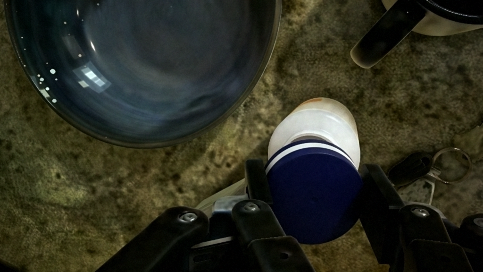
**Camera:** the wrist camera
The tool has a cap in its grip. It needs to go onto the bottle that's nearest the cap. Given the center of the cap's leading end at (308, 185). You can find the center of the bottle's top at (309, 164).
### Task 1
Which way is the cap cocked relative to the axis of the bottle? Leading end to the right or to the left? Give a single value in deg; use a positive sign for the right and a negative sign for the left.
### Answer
-13

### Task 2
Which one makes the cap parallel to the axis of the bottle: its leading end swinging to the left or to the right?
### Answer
right

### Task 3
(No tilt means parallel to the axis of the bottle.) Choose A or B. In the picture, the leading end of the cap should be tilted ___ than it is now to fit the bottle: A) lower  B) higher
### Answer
A

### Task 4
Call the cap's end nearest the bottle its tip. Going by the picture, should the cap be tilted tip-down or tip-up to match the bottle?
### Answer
tip-down

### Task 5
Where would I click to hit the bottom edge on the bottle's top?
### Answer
(308, 195)

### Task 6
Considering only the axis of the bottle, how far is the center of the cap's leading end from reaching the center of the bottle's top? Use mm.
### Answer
Unclear from nearly end-on: about 33 to 56 mm. A side view would settle it.

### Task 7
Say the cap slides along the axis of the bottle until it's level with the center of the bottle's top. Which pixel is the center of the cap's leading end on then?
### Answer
(315, 162)

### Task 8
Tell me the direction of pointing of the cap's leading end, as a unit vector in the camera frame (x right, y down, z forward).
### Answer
[0.00, -0.32, 0.95]

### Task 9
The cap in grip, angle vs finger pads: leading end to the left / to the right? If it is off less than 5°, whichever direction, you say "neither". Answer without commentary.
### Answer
neither

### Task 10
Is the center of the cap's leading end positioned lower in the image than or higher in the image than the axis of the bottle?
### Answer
higher

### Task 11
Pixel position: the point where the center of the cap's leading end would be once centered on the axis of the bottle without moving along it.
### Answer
(301, 187)
